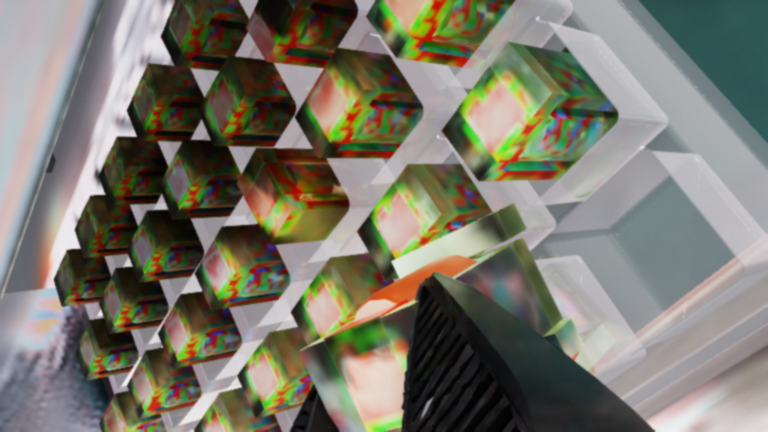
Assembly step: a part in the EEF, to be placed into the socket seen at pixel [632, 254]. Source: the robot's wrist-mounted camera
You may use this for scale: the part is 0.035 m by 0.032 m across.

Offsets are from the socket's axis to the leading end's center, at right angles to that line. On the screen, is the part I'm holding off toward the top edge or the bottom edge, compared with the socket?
bottom

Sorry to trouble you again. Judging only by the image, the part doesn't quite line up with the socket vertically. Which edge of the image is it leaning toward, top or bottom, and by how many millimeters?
Bottom, 2.3 mm

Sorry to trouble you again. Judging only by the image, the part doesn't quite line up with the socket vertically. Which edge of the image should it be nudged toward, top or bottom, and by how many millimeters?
Top, 2.3 mm

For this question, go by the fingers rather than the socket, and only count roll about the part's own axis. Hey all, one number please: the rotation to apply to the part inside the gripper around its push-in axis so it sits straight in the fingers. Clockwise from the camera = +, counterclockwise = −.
-15°

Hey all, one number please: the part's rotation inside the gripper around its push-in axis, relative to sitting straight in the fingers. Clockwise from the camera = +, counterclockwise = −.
15°

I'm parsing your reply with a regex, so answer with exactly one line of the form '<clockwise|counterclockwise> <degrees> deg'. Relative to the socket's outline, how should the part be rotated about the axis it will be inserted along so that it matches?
counterclockwise 17 deg

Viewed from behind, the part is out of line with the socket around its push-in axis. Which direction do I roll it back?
Counterclockwise

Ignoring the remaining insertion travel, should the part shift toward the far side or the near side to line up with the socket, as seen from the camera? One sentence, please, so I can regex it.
It should shift toward the near side.

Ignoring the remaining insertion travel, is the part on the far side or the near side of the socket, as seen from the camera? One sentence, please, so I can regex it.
It is on the far side.

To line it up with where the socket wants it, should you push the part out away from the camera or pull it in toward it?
Pull in

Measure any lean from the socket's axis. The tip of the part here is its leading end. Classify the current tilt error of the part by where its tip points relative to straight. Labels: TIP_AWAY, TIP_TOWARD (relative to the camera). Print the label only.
TIP_AWAY

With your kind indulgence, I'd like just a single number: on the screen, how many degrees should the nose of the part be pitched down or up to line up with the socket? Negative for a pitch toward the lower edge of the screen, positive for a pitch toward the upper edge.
-13°

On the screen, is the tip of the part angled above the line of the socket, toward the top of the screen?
Yes

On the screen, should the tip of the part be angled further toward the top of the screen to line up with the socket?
No
